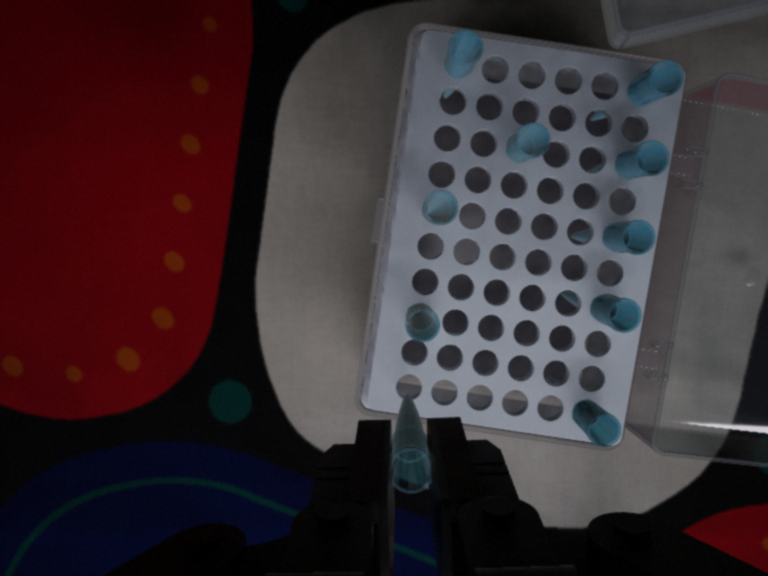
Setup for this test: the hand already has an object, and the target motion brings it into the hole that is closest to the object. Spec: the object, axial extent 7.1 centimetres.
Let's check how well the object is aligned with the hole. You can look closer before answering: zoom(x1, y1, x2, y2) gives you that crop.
zoom(370, 330, 470, 430)
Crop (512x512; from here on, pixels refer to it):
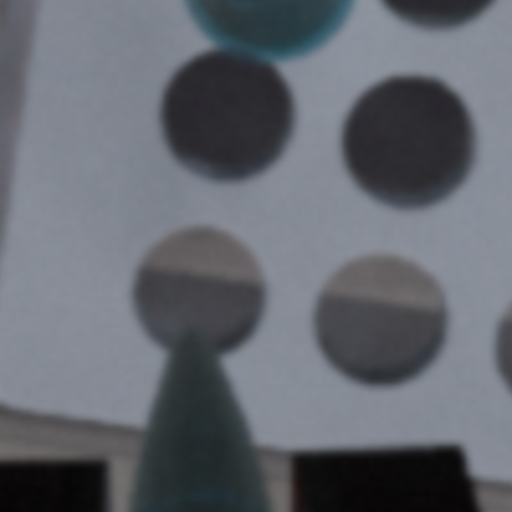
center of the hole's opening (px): (200, 291)
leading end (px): (191, 338)
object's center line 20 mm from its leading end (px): (195, 417)
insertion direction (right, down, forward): [0.01, -0.08, 1.00]
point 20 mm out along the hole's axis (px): (211, 371)
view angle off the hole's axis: 12 deg
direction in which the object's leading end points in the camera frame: [0.02, -0.06, 1.00]

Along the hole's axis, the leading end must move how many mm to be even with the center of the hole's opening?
Can't tell exactly from nearly end-on: about 0 to 13 mm. A side view would help.
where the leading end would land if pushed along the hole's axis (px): (189, 322)

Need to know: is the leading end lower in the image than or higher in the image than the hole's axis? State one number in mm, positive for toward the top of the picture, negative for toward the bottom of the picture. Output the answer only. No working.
-1.8

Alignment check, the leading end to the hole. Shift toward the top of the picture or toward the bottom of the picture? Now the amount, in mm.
up, 1.8 mm

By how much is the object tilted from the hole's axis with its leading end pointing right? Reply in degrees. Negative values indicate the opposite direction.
1

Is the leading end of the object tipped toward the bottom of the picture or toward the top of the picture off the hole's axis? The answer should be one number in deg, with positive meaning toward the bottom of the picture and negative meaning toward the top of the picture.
1

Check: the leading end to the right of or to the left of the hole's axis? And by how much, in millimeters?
left, 0.6 mm

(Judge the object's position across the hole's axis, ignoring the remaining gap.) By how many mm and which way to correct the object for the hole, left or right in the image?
0.6 mm right
